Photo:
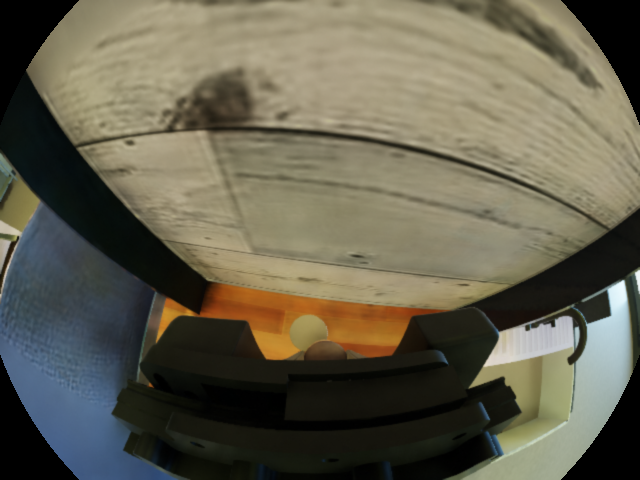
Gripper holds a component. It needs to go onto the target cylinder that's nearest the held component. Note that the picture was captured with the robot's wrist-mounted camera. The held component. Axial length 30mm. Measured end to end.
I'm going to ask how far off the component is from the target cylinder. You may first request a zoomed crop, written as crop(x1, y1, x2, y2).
crop(270, 280, 430, 440)
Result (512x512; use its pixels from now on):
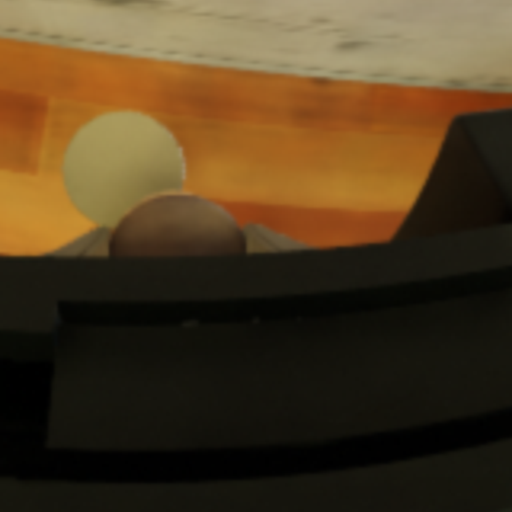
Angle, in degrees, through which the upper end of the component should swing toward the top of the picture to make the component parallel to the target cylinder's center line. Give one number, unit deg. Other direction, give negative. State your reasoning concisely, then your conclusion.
Lower end at (173, 249)
10 mm back along its center line: (174, 253)
If it were straight, that would be at (176, 251)
The difference has a component of 2.2 px toward the bottom of the picture
At about 4.31 px/mm, that's 2.2 / 4.31 = 0.5 mm
Its upper end leans asin(0.5 / 10) = 3° that way, so its lower end points toward the top of the picture
Final answer: 3
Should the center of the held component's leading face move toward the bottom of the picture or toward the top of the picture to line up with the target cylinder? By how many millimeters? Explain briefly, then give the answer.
Lower end at (173, 249), target cylinder at (123, 170)
Gap along the axis ≈ 1.7 mm
Pushed straight on, it lands at (172, 249)
Its miss has a component of 78.8 px toward the bottom of the picture
Scale that way ≈ 4.05 px/mm
Offset = 78.8 / 4.05 = 19.5 mm
Final answer: Up, 19.5 mm
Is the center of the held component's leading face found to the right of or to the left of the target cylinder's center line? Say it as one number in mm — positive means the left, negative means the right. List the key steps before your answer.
Lower end at (173, 249), target cylinder at (123, 170)
Gap along the axis ≈ 1.7 mm
Pushed straight on, it lands at (172, 249)
Its miss has a component of 49.6 px to the right
Scale that way ≈ 4.19 px/mm
Offset = 49.6 / 4.19 = 11.8 mm
Final answer: -11.8
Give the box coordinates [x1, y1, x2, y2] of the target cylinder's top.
[62, 110, 184, 230]
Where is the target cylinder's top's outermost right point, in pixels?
(185, 170)
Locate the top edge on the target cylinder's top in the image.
(124, 110)
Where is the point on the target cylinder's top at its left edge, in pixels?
(61, 168)
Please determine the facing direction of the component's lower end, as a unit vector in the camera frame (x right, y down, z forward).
[-0.02, 0.39, 0.92]
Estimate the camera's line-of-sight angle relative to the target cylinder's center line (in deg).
3°
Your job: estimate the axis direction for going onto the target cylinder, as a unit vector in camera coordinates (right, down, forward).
[-0.06, 0.44, 0.90]
